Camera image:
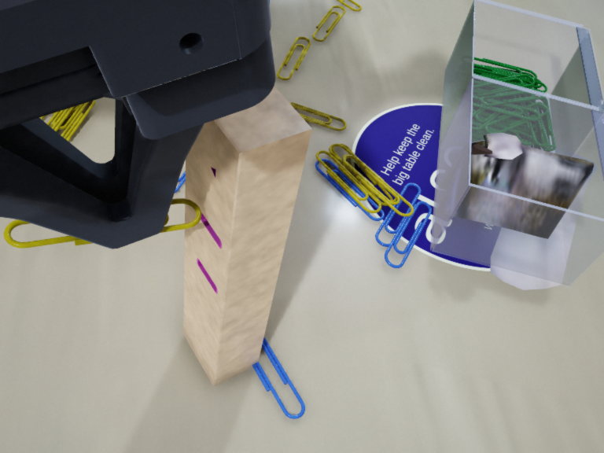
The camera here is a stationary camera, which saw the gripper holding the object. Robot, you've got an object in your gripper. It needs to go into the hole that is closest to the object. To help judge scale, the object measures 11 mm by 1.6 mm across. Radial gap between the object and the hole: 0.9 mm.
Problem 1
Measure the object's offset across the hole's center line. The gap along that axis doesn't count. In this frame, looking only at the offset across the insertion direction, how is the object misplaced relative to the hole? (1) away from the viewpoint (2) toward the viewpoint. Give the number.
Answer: 2

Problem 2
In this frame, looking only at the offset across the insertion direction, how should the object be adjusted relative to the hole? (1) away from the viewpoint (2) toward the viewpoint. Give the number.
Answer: 1

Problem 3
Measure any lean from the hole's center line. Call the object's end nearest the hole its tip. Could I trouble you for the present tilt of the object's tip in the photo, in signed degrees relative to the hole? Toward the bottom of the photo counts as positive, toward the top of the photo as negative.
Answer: +12°

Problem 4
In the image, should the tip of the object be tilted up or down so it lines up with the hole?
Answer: up

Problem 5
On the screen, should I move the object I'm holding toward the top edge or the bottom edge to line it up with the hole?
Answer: bottom
